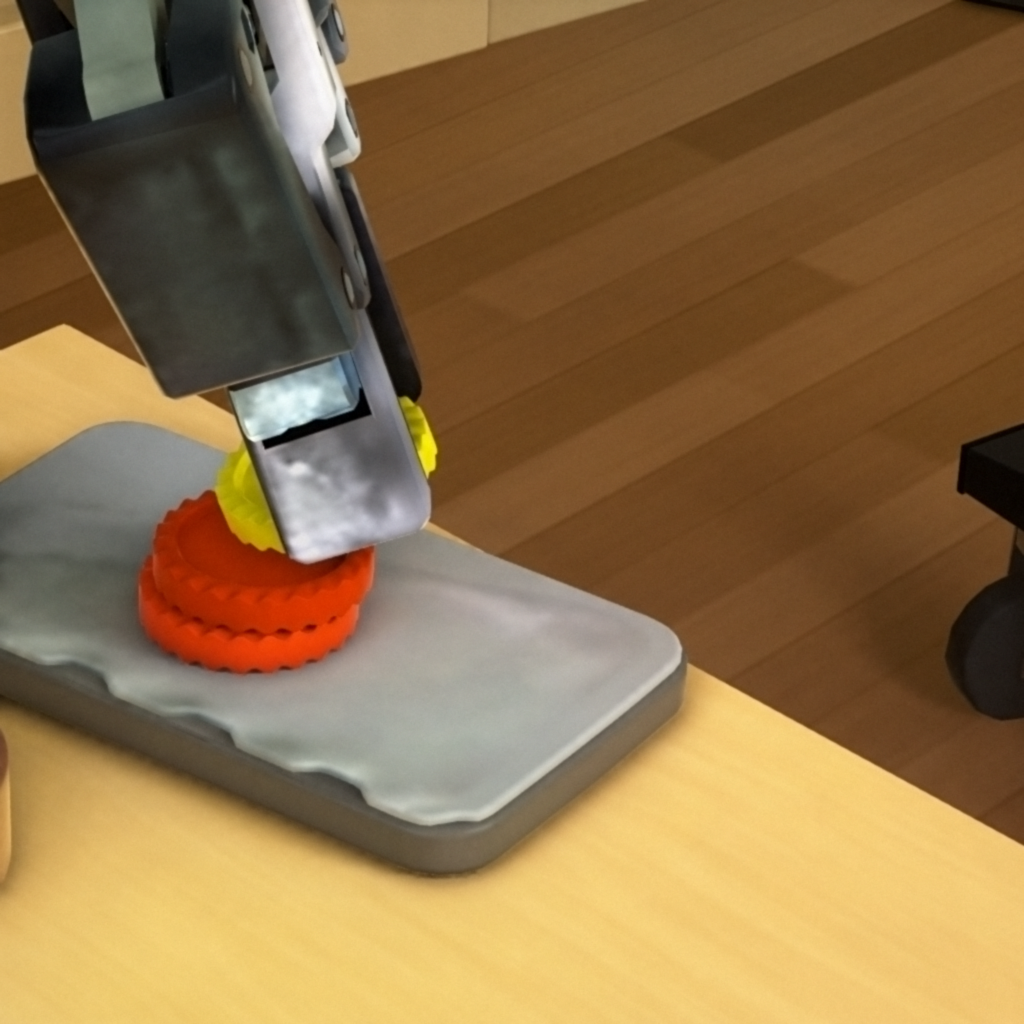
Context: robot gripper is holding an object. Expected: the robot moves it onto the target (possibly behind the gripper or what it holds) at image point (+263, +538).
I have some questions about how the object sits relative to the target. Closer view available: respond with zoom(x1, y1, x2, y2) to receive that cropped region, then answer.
zoom(120, 220, 680, 780)
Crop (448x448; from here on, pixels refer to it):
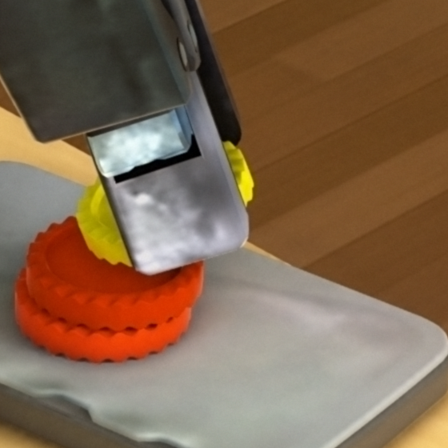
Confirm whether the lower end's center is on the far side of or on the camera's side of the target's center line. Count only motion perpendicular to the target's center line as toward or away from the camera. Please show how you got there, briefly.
Lower end at (170, 213), target at (115, 254)
Gap along the axis ≈ 8.2 mm
Pushed straight on, it lands at (169, 251)
Its miss has a component of 3.7 px away from the camera
Scale that way ≈ 2.93 px/mm
Offset = 3.7 / 2.93 = 1.3 mm
Answer: Far side
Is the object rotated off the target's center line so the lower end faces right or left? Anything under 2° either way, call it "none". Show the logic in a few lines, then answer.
Lower end at (170, 213)
10 mm back along its center line: (151, 168)
If it were straight, that would be at (171, 165)
The difference has a component of 19.6 px left
At about 5.61 px/mm, that's 19.6 / 5.61 = 3.5 mm
Its back end leans asin(3.5 / 10) = 20° that way, so its lower end points right
Answer: Right
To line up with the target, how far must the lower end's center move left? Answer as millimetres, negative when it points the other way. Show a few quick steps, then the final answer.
Lower end at (170, 213), target at (115, 254)
Gap along the axis ≈ 8.2 mm
Pushed straight on, it lands at (169, 251)
Its miss has a component of 54.2 px right
Scale that way ≈ 5.53 px/mm
Offset = 54.2 / 5.53 = 9.8 mm
Answer: 9.8
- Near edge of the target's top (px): (113, 302)
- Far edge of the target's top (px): (116, 208)
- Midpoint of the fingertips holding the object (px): (191, 206)
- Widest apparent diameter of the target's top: 176 px
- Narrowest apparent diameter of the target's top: 93 px
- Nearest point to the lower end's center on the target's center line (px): (115, 215)
